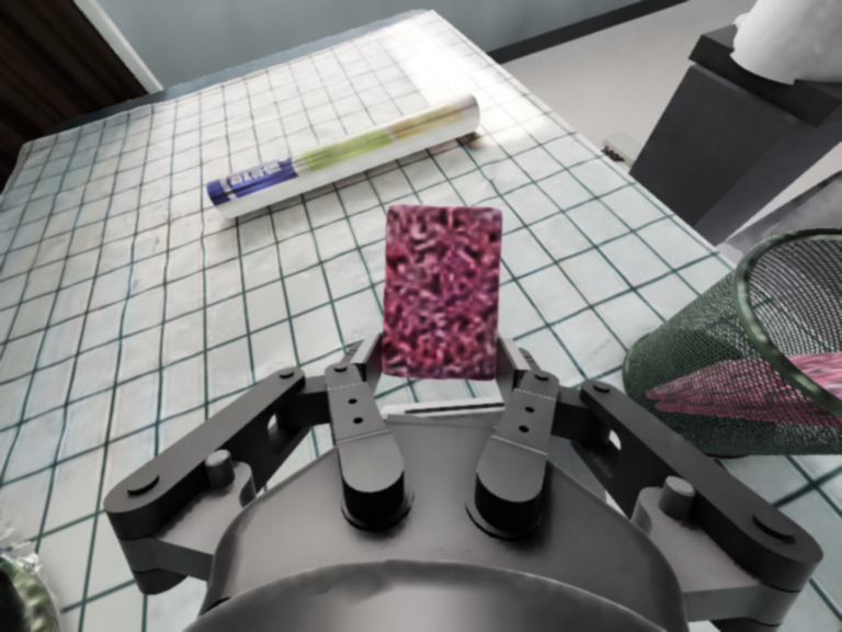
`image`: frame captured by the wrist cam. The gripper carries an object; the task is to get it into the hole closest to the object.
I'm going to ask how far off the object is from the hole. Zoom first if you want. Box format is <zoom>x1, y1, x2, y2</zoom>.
<zoom>270, 100, 650, 480</zoom>
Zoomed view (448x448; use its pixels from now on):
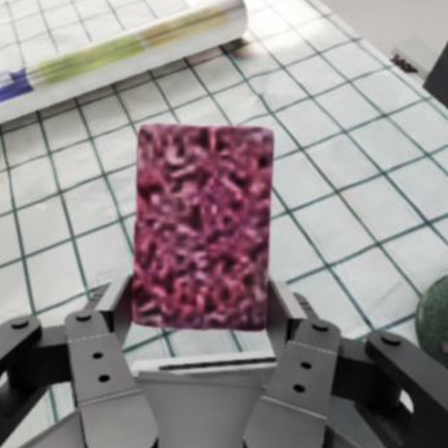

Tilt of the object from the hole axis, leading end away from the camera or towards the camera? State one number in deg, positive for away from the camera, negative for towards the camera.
-1
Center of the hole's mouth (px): [225, 363]
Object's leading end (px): [198, 329]
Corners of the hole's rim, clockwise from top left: [158, 366], [292, 355], [296, 360], [156, 371]
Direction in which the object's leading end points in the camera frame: [-0.03, 1.00, 0.00]
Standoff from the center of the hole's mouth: 16.8 mm
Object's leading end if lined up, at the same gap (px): [221, 326]
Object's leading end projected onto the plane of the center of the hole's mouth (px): [202, 366]
